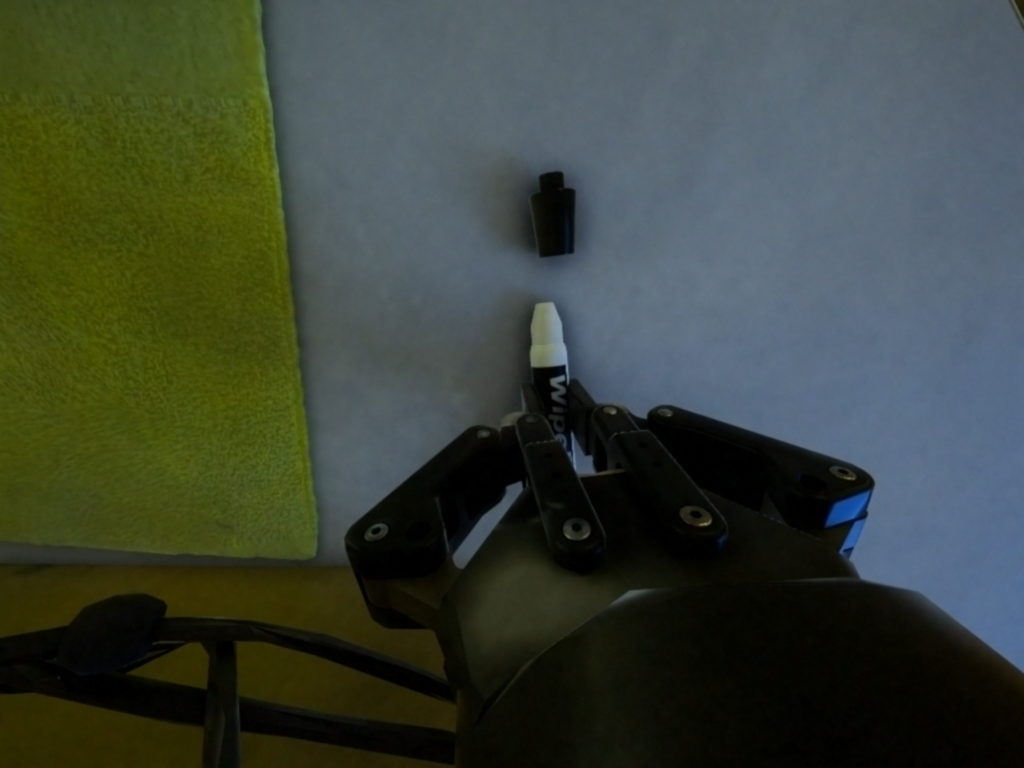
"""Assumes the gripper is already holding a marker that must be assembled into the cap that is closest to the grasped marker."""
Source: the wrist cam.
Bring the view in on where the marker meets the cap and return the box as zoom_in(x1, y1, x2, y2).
zoom_in(460, 220, 630, 390)
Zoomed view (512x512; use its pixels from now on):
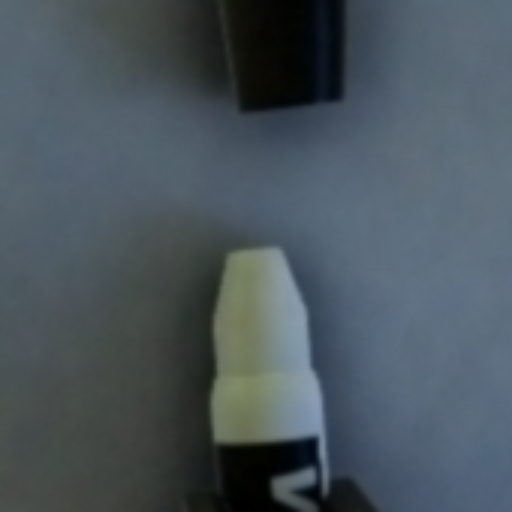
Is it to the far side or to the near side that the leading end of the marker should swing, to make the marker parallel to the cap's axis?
near side
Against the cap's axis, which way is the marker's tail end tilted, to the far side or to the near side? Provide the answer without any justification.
near side
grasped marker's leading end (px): [254, 251]
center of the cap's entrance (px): [290, 105]
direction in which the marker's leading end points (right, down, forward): [-0.09, -0.99, -0.14]
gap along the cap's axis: 20.3 mm
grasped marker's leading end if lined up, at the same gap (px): [300, 249]
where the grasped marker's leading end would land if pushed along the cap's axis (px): [242, 111]
